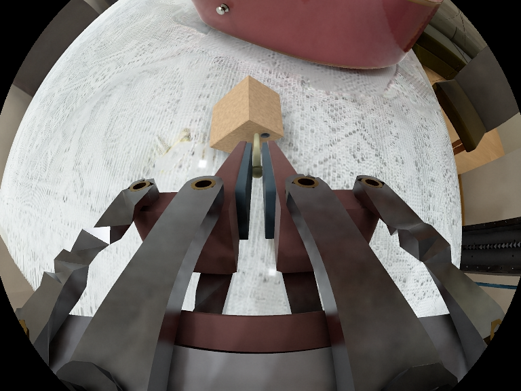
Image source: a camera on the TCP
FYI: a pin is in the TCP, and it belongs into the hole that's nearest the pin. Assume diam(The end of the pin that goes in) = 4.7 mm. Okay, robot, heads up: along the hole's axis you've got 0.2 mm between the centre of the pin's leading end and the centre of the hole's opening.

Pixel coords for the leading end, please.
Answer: [256, 134]
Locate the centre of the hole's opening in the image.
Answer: [265, 135]
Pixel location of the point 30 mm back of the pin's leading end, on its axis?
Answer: [257, 177]
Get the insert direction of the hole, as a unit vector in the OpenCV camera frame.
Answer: [-0.04, -0.98, 0.20]
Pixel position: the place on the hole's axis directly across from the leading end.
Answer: [265, 135]
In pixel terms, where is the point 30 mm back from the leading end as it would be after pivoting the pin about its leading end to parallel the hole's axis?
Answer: [258, 178]
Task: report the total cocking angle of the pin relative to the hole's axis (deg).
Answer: 2°
